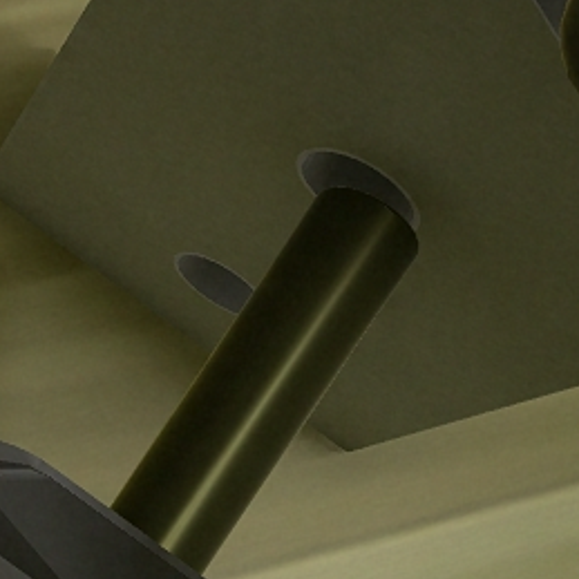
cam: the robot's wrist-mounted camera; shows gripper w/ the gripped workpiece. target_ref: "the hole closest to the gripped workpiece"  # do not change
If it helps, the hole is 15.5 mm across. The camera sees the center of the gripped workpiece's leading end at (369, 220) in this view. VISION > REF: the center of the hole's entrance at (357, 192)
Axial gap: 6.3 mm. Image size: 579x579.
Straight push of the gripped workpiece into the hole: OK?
No. Shift the gripped workpiece 3.1 mm to the left and 8.7 mm away from the viewer. Then guide it straight in.
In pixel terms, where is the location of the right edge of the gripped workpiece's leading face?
(420, 251)
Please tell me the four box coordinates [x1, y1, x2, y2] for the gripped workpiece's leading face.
[318, 182, 422, 257]
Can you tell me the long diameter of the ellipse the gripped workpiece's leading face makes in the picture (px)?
117
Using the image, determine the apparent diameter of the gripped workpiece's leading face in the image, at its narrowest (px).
53
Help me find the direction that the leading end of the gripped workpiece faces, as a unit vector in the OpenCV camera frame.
[0.56, -0.80, 0.21]
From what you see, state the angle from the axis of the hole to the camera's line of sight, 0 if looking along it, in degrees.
64
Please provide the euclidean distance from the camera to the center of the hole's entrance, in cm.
20.8 cm
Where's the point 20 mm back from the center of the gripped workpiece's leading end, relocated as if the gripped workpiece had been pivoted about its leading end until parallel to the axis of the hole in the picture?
(280, 356)
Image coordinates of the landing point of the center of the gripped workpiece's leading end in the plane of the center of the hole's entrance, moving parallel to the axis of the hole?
(397, 179)
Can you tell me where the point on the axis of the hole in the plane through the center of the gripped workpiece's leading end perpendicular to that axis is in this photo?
(330, 232)
